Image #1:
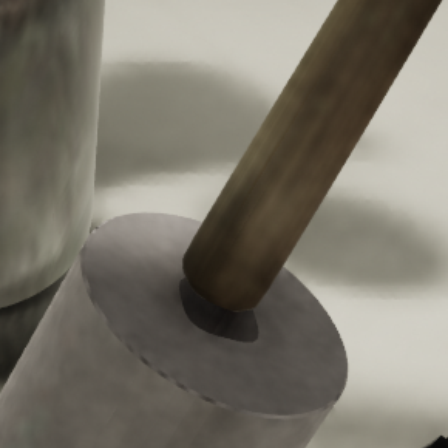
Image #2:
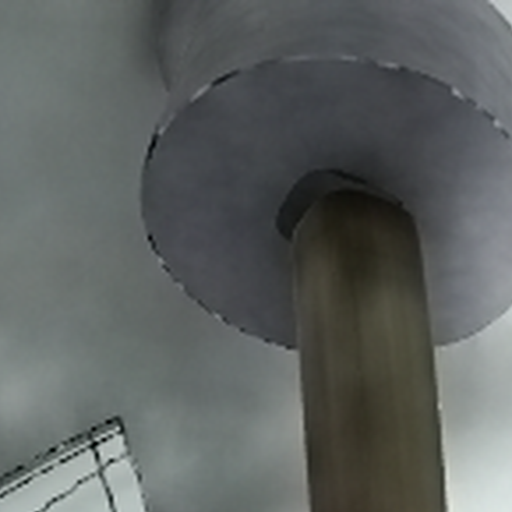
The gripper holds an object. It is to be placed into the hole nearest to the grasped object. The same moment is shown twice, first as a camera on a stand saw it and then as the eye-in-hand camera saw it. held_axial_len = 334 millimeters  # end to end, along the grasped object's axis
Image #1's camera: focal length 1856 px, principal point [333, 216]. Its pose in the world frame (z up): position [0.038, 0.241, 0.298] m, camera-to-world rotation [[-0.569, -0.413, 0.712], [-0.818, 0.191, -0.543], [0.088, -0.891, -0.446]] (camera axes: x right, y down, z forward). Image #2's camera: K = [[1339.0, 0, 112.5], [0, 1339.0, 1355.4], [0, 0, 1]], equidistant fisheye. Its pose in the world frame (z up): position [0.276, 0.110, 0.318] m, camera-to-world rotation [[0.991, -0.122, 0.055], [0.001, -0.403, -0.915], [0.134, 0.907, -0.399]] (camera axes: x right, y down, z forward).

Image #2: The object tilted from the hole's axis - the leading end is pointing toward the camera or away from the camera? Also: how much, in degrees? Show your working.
If it were straight, the object would be seen about 33° from end-on
It's seen about 42° from end-on
Its rear end leans 42 - 33 = 9° away from the camera, so its leading end points toward the camera
Answer: toward, 9°
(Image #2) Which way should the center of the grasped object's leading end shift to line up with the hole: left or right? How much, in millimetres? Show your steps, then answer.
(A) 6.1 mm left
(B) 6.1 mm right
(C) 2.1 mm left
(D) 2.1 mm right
Leading end at [354, 220], hole at [341, 219]
Gap along the axis ≈ 3.3 mm
Pushed straight in, it lands at [355, 210]
Its miss has a component of 12.6 px right
Scale that way ≈ 6.05 px/mm
Offset = 12.6 / 6.05 = 2.1 mm
Answer: C
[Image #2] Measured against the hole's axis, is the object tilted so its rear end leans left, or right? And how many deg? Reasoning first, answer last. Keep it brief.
Leading end at [354, 220]
50 mm back along its center line: [371, 433]
If it were straight, that would be at [330, 395]
The difference has a component of 46.5 px right
At about 6.93 px/mm, that's 46.5 / 6.93 = 6.7 mm
Its rear end leans asin(6.7 / 50) = 8° that way, so its leading end points left
Answer: right, 8°
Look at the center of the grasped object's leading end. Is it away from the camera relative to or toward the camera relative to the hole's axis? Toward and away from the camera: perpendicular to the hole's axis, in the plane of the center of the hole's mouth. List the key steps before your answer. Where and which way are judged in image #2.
Image #2: leading end at [354, 220], hole at [341, 219]
Image #1: leading end at [213, 292], hole at [218, 309]
Let g be the gap along the axis, d the offset away from image #2's camera, and s the offset to the right in image #2
s ≈ 2.1 mm
In image #2 it looks -0.2 mm out along the axis: 0.55 g + 0.84 d - 0.01 s = -0.2
In image #1 it looks 2.6 mm out along the axis: 0.85 g + 0.4 d + 0.34 s = 2.6
Solving: g = 3.4 mm, d = -2.4 mm
Answer: toward
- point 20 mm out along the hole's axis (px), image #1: [259, 244]
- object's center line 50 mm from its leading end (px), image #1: [324, 109]
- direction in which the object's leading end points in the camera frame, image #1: [-0.51, 0.82, 0.28]
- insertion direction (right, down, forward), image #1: [-0.48, 0.75, 0.46]
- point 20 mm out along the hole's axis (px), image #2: [332, 281]
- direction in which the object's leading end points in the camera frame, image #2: [0.03, -1.00, -0.02]
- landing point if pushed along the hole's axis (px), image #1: [206, 303]
